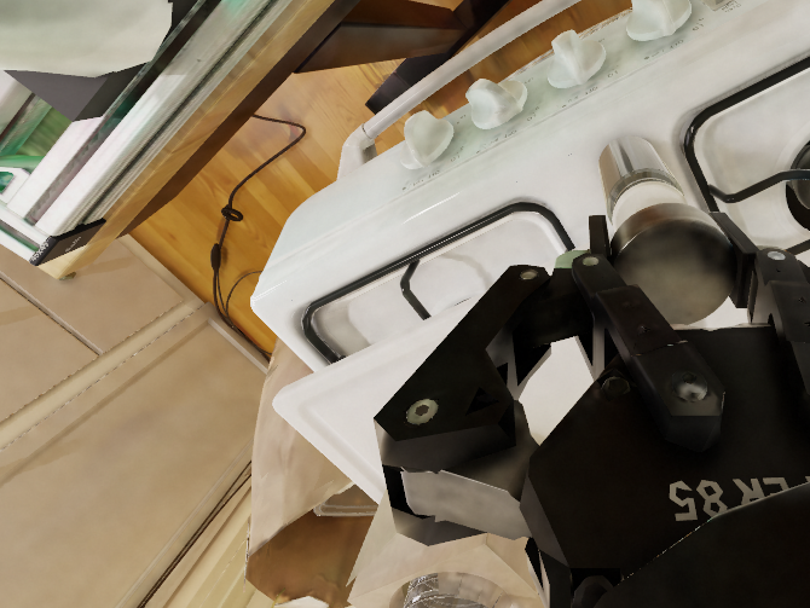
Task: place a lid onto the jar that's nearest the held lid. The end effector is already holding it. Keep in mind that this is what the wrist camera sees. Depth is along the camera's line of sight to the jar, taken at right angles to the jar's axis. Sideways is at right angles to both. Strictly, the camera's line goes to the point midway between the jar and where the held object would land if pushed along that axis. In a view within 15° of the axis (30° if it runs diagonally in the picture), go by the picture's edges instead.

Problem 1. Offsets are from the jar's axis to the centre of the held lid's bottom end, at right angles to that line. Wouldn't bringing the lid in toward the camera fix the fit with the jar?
No
